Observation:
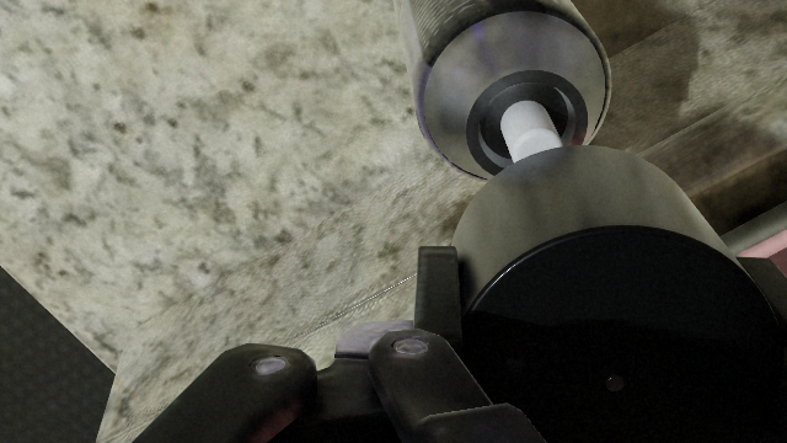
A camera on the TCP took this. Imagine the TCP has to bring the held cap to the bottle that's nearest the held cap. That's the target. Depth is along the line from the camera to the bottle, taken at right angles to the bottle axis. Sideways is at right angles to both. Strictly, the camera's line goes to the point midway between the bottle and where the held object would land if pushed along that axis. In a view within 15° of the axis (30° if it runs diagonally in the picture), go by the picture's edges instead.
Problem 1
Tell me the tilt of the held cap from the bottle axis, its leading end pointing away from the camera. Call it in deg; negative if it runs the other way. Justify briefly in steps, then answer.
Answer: If it were straight, the held cap would be seen about 37° from end-on
It's seen about 24° from end-on
Its rear end leans 37 - 24 = 13° toward the camera, so its leading end points away from the camera
So: 13
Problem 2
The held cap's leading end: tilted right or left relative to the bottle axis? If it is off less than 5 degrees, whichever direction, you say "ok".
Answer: ok
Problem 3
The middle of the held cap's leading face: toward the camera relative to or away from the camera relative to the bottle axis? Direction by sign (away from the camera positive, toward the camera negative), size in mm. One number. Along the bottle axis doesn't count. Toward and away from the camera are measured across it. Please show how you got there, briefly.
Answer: Leading end at (575, 267), bottle at (538, 154)
Gap along the axis ≈ 33.8 mm
Pushed straight on, it lands at (541, 186)
Its miss has a component of 31.0 px away from the camera
Scale that way ≈ 3.69 px/mm
Offset = 31.0 / 3.69 = 8.4 mm
So: 8.4
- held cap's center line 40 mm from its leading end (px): (608, 362)
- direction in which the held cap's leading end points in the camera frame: [0.06, -0.33, 0.94]
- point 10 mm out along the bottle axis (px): (547, 175)
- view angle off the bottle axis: 30 degrees
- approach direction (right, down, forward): [-0.06, -0.52, 0.85]
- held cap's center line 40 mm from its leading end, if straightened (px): (633, 404)
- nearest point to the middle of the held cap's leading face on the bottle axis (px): (572, 232)
